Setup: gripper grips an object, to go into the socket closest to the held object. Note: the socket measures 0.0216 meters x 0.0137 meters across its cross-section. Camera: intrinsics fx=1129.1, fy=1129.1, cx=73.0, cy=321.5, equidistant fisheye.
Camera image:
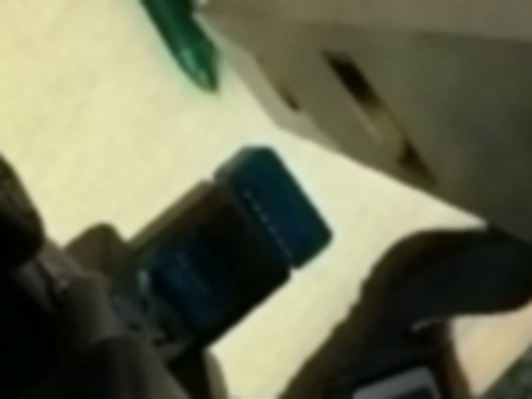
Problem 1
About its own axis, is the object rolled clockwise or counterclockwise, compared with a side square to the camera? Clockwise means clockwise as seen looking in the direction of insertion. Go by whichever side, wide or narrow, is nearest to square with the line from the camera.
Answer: Clockwise
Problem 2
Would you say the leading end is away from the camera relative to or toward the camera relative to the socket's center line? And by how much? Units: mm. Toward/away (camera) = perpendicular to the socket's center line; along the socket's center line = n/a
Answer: Hard to tell from this view: probably between 8.0 mm toward and 4.0 mm away. I'd look again from closer, or from another side.
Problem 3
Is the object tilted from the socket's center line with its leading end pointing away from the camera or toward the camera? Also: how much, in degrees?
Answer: 9° away
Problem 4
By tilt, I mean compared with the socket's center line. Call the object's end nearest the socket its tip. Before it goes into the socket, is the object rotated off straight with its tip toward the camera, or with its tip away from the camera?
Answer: It's rotated with its tip away from the camera.
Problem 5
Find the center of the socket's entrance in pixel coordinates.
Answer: (378, 116)
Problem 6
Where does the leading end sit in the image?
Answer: (294, 188)
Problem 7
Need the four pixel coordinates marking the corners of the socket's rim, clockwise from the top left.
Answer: (326, 59), (353, 64), (432, 177), (400, 164)
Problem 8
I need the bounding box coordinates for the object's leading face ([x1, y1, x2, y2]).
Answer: [248, 140, 341, 239]
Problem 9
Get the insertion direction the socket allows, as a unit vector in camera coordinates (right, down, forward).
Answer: [0.78, -0.62, -0.12]
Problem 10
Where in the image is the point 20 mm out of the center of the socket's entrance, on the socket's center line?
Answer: (280, 195)
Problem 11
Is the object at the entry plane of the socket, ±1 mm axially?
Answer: No
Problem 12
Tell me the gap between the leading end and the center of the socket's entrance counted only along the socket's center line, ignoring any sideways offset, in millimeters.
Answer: 17.7
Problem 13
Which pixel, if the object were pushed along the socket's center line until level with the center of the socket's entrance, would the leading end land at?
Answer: (381, 119)
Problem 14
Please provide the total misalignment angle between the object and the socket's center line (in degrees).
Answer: 9
